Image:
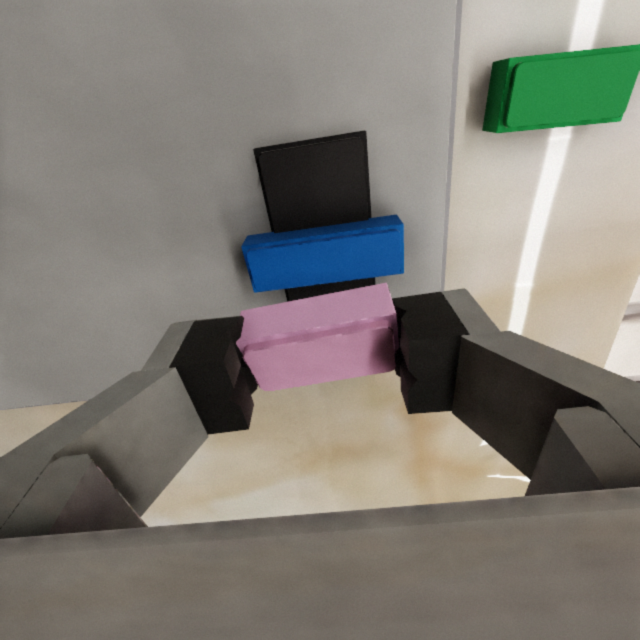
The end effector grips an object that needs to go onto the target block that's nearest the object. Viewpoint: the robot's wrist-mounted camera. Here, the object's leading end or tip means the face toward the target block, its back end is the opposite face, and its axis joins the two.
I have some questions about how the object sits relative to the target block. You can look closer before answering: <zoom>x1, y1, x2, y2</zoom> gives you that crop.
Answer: <zoom>180, 120, 480, 420</zoom>
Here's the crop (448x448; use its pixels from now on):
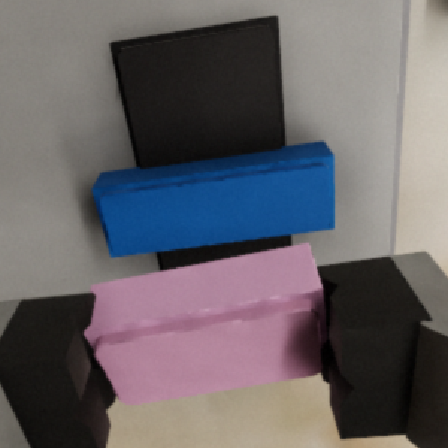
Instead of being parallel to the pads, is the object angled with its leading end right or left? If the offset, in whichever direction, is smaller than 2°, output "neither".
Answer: neither
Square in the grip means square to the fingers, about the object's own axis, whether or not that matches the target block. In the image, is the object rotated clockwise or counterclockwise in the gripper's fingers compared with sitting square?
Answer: counterclockwise
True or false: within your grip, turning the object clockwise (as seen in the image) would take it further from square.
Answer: False
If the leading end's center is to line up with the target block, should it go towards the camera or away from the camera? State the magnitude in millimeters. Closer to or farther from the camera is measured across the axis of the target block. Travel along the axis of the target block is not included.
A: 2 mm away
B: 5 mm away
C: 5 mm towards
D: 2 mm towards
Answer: D
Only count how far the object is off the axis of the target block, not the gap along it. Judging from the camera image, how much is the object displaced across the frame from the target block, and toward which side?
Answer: 2 mm toward the left
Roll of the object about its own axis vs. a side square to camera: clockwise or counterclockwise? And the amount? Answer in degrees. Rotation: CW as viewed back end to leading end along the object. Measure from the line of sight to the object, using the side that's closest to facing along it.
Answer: counterclockwise, 10°
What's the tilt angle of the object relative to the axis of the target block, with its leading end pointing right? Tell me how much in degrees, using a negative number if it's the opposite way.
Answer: -1
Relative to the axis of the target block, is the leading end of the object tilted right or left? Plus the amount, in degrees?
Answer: left, 1°
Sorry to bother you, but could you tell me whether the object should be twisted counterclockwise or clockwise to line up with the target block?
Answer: Clockwise
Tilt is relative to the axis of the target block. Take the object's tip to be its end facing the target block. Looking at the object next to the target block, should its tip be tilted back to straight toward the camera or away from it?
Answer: Its tip should be tilted back away from the camera.
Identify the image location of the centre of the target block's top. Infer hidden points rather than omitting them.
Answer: (216, 213)
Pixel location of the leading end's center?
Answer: (208, 304)
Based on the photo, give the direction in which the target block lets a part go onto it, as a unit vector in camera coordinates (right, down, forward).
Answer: [-0.01, -0.54, 0.84]
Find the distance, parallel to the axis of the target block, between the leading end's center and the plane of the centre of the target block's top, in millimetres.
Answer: 30 mm
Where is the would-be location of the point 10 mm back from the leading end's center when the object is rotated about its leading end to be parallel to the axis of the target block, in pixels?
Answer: (209, 344)
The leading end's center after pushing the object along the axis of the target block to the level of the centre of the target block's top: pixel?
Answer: (208, 222)
